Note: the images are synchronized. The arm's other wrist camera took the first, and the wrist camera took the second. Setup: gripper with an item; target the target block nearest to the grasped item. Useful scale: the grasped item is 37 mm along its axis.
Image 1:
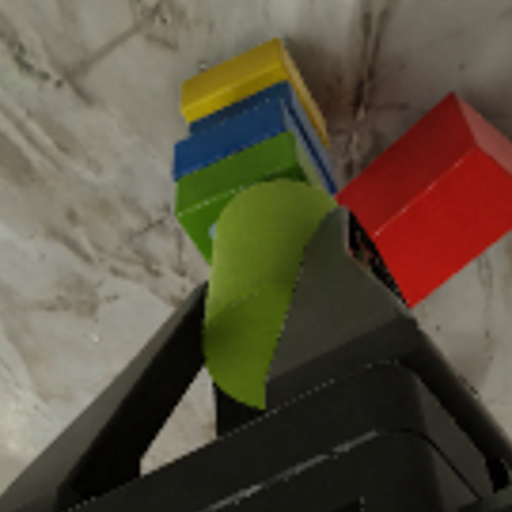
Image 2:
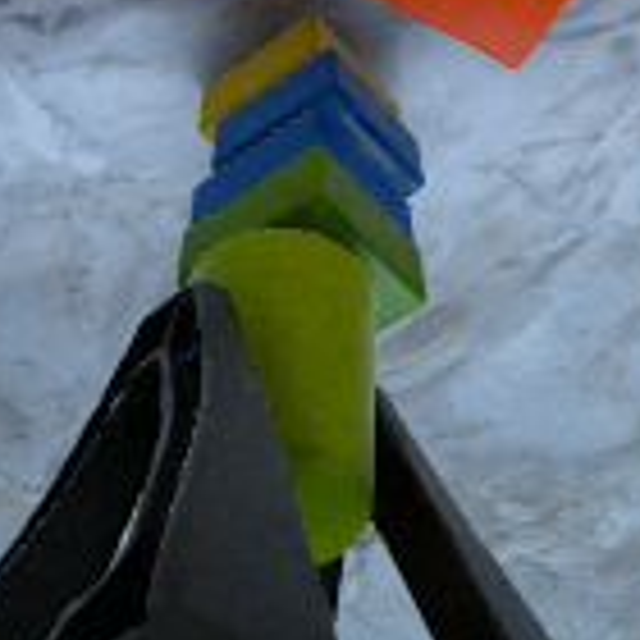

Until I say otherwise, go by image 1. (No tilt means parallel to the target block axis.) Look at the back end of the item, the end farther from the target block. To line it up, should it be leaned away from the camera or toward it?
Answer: Away
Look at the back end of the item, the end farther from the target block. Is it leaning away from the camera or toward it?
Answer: Toward it
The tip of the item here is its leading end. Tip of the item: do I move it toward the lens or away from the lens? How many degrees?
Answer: Toward the lens, 5°
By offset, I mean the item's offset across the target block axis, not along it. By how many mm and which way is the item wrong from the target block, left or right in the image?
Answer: 4.1 mm right
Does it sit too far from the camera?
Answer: No.
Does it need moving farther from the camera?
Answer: Yes.
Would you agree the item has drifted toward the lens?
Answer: Yes
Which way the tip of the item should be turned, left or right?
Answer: It should be turned to the left.
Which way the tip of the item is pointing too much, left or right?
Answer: It points too much to the right.
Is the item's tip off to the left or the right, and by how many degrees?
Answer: The right, 4°
